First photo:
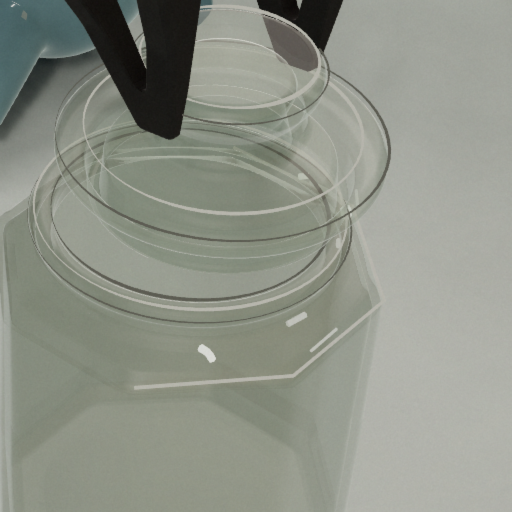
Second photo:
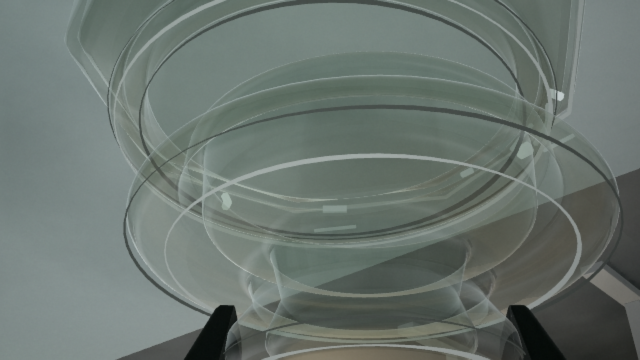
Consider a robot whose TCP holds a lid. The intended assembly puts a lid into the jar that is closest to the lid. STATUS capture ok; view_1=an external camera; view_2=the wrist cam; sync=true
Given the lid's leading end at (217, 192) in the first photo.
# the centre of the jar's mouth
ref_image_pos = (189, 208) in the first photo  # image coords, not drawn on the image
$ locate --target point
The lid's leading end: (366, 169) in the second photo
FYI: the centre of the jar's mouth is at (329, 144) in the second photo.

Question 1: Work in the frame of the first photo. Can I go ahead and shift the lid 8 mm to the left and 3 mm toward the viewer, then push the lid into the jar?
Yes. It's already straight, so go ahead.
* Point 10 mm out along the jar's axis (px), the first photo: (191, 181)
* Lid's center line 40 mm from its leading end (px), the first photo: (228, 80)
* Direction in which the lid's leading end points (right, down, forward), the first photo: [-0.09, 0.76, 0.64]
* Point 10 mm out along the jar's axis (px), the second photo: (330, 182)
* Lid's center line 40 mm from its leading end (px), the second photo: (370, 347)
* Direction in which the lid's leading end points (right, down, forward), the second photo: [0.01, -0.84, 0.54]
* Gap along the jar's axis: 5 mm
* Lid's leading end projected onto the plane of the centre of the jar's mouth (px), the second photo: (365, 152)
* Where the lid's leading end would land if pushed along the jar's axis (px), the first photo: (216, 204)
